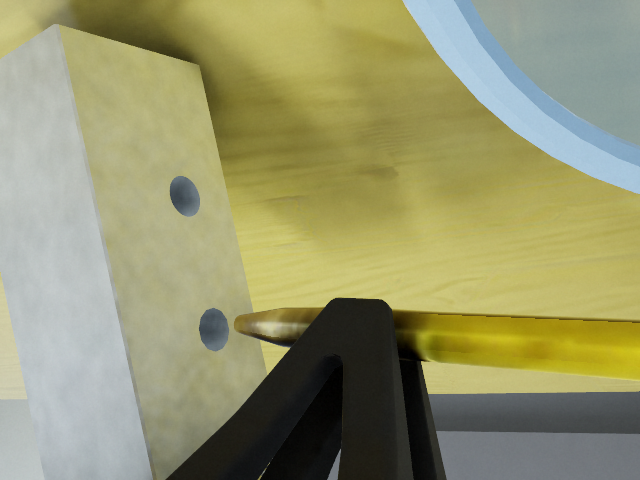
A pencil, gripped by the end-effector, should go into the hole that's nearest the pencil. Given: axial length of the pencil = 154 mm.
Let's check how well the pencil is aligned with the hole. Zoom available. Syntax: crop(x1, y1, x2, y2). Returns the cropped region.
crop(120, 230, 320, 430)
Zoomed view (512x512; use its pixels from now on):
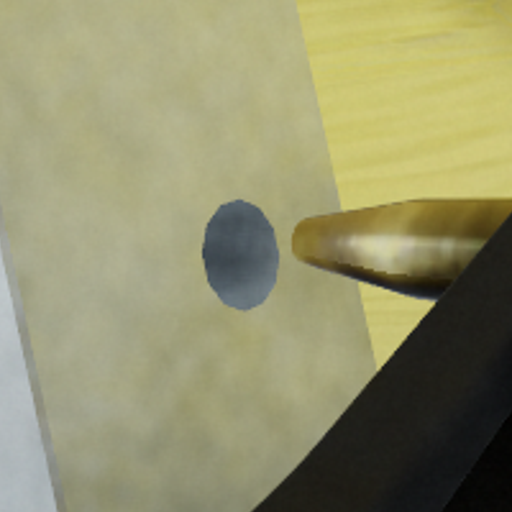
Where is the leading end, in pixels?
(307, 240)
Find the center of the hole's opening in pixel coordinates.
(242, 254)
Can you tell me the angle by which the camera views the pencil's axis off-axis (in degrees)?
47
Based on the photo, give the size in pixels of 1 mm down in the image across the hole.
9.0
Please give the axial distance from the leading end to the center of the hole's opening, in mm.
13
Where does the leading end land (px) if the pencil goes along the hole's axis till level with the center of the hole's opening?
(218, 254)
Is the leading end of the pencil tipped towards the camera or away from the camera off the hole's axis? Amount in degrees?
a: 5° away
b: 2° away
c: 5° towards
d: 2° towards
a
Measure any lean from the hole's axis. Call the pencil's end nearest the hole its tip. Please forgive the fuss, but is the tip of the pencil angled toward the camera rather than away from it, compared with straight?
No
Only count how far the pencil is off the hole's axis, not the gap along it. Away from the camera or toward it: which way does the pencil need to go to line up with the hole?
away
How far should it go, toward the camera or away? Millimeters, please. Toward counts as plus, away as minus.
-4 mm
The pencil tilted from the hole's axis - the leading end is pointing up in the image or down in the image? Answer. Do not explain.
up
